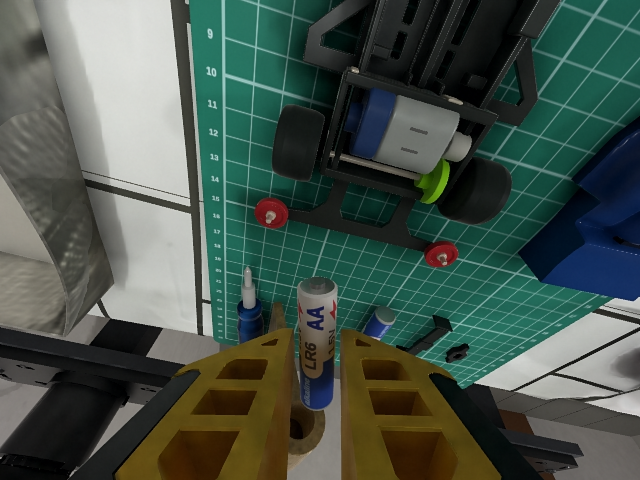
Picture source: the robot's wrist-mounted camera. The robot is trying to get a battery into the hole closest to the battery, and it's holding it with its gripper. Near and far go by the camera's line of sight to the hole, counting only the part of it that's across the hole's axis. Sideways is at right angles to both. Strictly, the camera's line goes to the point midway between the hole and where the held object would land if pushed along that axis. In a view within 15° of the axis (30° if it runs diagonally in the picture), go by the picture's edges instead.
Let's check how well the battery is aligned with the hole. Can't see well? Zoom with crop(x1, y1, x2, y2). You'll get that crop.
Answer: crop(270, 260, 460, 450)
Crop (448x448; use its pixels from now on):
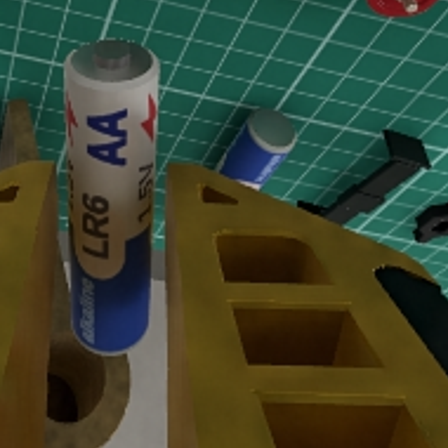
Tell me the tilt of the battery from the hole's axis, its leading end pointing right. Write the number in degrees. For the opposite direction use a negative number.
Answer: 21
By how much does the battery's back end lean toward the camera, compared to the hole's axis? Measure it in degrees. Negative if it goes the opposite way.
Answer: -11
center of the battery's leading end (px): (110, 321)
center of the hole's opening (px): (67, 374)
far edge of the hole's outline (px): (90, 339)
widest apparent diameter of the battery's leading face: 78 px
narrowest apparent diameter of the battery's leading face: 73 px
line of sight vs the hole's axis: 16 degrees
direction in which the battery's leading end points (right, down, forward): [-0.01, 0.93, 0.36]
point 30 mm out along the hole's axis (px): (99, 322)
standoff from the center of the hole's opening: 30.6 mm
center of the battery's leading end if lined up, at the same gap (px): (100, 321)
